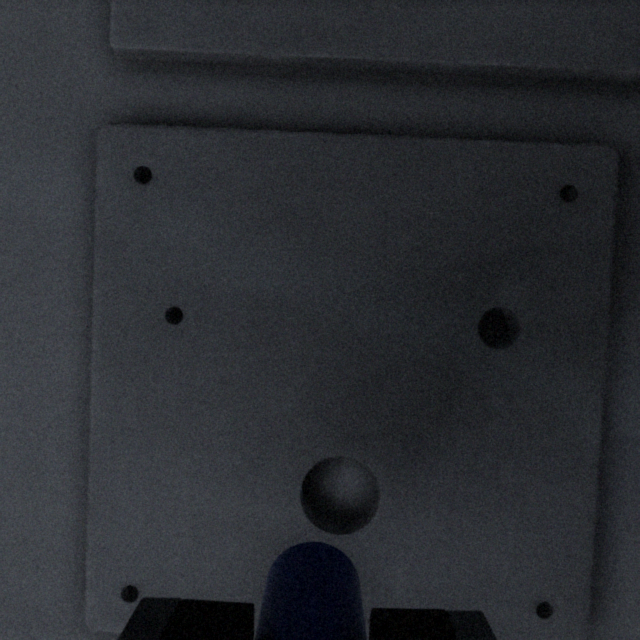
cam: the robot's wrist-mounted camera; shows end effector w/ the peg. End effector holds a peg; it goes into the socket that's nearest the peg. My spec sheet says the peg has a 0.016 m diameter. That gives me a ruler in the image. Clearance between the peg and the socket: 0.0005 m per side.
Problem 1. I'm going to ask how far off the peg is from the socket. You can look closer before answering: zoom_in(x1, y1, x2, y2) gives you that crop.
zoom_in(150, 350, 440, 640)
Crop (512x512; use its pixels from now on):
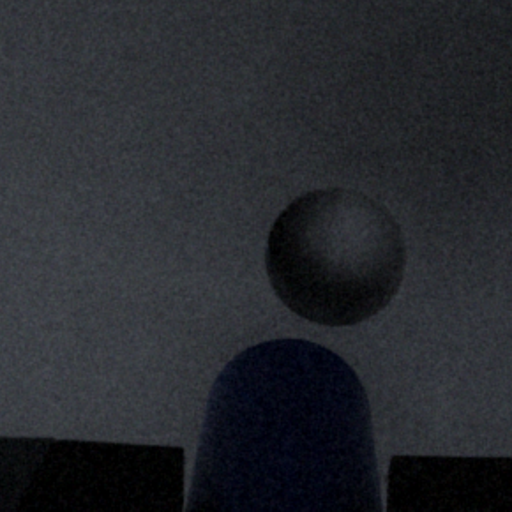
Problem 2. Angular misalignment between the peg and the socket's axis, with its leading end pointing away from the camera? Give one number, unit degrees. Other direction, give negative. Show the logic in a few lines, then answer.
Leading end at (287, 417)
10 mm back along its center line: (285, 471)
If it were straight, that would be at (286, 471)
The difference has a component of 0.2 px towards the camera
At about 11.15 px/mm, that's 0.2 / 11.15 = 0.0 mm
Its tail end leans asin(0.0 / 10) = 0° that way
Answer: 0
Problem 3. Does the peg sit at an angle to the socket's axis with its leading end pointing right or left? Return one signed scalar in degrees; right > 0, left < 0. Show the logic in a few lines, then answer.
Leading end at (287, 417)
10 mm back along its center line: (285, 471)
If it were straight, that would be at (286, 471)
The difference has a component of 1.1 px left
At about 11.42 px/mm, that's 1.1 / 11.42 = 0.1 mm
Its tail end leans asin(0.1 / 10) = 1° that way, so its leading end points right
Answer: +1
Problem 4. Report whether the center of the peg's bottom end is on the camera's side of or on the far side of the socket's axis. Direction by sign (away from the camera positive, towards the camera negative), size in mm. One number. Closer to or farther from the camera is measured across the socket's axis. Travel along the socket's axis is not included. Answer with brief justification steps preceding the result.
Leading end at (287, 417), socket at (336, 256)
Gap along the axis ≈ 29.3 mm
Pushed straight in, it lands at (289, 306)
Its miss has a component of 47.2 px away from the camera
Scale that way ≈ 8.03 px/mm
Offset = 47.2 / 8.03 = 5.9 mm
Answer: +5.9
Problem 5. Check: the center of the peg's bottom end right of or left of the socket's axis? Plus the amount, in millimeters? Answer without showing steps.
left, 6.1 mm
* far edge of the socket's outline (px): (340, 325)
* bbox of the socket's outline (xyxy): [266, 187, 406, 325]
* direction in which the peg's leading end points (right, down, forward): [0.00, -0.05, 1.00]
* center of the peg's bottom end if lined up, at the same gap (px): (348, 355)
